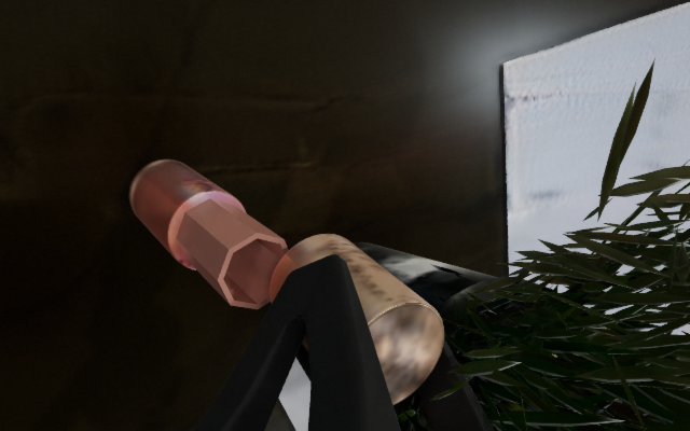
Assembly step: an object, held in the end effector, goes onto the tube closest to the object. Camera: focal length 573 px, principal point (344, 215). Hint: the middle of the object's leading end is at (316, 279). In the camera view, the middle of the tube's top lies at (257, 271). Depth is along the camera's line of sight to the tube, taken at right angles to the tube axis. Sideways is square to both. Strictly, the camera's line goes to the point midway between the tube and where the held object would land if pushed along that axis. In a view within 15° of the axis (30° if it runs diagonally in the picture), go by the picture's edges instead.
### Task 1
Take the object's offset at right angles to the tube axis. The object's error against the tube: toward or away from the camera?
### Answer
Away

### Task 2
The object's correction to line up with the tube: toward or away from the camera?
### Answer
Toward

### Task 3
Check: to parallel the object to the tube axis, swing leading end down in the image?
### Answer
yes

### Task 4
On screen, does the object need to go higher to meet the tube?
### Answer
No

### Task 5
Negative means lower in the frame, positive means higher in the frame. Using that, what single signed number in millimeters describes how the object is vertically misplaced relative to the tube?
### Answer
+7.5 mm

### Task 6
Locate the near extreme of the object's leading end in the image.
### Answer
(283, 253)

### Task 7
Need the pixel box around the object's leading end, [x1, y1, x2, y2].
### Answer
[268, 232, 359, 324]

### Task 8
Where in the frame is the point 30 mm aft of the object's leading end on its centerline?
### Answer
(380, 343)

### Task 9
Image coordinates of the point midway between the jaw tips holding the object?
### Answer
(361, 290)

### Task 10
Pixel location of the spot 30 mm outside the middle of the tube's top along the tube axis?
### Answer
(319, 324)

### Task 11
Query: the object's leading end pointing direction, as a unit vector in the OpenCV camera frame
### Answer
[-0.50, -0.36, 0.79]

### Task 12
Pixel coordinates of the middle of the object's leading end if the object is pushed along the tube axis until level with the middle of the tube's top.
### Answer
(303, 270)

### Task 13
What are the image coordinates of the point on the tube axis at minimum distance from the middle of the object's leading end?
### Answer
(269, 281)

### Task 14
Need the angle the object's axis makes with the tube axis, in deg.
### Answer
5.2°
